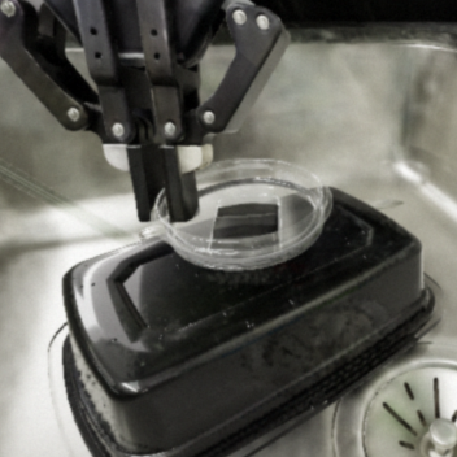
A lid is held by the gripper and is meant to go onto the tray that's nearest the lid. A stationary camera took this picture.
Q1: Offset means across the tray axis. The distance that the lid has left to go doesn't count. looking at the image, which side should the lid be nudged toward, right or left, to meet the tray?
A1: right
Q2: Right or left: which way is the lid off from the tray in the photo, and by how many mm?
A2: Left, 1 mm
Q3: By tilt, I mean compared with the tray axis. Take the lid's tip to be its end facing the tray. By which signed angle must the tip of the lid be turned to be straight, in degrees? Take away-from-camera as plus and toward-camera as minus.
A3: -4°
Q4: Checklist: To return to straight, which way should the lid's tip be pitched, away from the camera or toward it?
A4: The tip should be pitched 4° toward the camera.
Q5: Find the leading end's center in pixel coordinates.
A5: (250, 223)
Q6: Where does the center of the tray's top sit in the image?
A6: (257, 251)
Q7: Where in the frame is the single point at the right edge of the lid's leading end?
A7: (322, 213)
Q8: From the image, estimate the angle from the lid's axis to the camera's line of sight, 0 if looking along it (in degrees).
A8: 57 degrees
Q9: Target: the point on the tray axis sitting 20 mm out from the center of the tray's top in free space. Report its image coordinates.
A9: (252, 221)
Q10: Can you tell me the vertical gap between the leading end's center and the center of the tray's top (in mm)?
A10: 19 mm
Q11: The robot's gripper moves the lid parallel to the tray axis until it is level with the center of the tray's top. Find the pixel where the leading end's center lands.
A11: (254, 251)
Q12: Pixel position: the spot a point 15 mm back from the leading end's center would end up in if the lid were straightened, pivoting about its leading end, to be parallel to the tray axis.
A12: (246, 198)
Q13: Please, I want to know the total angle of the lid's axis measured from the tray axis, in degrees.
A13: 4 degrees
